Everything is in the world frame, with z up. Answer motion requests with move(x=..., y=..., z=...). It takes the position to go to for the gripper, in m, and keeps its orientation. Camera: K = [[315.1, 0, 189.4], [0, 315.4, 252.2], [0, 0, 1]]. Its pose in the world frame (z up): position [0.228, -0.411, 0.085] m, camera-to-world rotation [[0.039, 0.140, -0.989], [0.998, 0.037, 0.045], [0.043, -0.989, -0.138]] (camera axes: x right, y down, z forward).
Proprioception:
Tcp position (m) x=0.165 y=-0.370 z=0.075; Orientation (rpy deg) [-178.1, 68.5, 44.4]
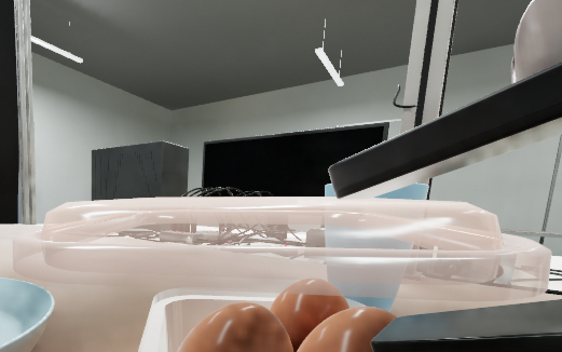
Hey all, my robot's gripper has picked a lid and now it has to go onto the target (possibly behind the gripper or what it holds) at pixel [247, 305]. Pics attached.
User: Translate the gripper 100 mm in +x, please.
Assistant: move(x=0.265, y=-0.370, z=0.075)
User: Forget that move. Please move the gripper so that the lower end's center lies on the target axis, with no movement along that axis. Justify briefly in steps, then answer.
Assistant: Now at x=0.165 y=-0.370 z=0.075
Move by x=-0.003 y=0.003 z=0.000
x: 0.165 - 0.003 = 0.162
y: -0.370 + 0.003 = -0.367
z: 0.075 + 0.000 = 0.075
So: move(x=0.162, y=-0.367, z=0.075)
